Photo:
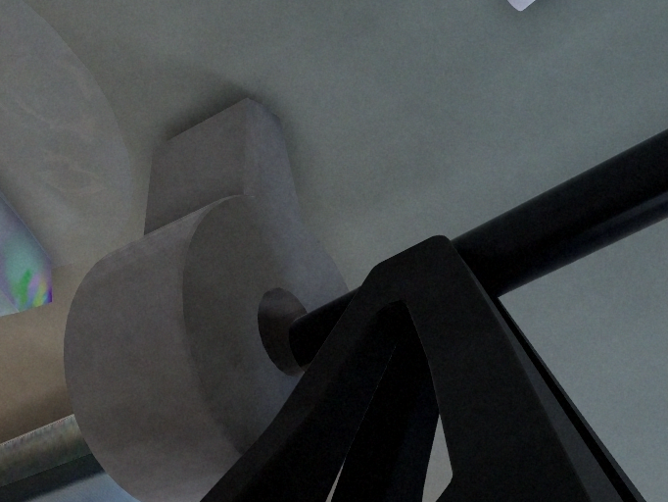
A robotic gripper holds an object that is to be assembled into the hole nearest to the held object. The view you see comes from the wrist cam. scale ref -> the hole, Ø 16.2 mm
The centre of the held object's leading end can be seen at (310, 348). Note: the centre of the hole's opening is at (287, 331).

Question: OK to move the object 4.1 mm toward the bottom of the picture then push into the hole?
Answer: Not yet. That move goes the wrong way. Tilt the object's back end 6.1 degrees toward the bottom of the picture, pivoting on its leading end. Shift the object 4.1 mm toward the top of the picture. Then slide it straight in.
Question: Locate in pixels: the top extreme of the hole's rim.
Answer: (273, 287)
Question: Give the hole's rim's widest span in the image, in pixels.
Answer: 93 px
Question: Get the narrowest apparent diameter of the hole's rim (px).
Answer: 53 px
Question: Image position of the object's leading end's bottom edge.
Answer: (323, 378)
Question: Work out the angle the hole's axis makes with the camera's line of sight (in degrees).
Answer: 55.2 degrees
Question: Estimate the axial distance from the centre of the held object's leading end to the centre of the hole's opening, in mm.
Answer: 3.0 mm
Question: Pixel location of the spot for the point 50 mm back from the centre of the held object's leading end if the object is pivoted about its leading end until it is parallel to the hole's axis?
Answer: (580, 256)
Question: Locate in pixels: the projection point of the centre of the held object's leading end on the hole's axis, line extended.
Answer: (301, 326)
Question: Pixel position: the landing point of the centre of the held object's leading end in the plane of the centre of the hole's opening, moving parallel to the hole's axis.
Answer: (296, 353)
